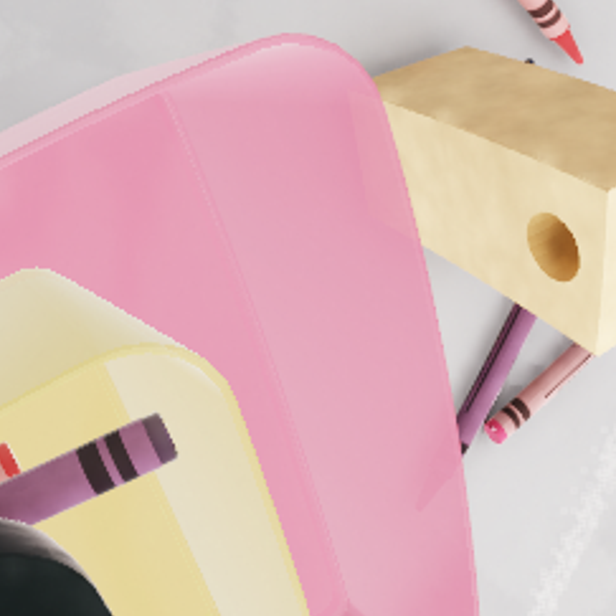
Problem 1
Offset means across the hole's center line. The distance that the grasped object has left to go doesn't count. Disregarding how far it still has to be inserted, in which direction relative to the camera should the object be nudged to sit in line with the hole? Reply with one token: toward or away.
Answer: toward
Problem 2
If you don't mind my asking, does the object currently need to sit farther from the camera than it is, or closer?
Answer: closer
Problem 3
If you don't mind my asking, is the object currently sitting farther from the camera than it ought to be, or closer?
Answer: farther
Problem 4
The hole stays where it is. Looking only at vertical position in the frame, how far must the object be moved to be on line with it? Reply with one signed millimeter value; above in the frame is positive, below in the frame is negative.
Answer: -2.1 mm
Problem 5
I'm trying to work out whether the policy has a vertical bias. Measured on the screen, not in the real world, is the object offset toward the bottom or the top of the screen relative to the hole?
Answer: Top
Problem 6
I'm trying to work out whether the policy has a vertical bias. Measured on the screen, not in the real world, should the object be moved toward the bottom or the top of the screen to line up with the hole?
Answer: Bottom
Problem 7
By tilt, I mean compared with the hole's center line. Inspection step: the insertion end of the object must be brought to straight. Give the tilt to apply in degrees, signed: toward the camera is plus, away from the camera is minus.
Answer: -9°
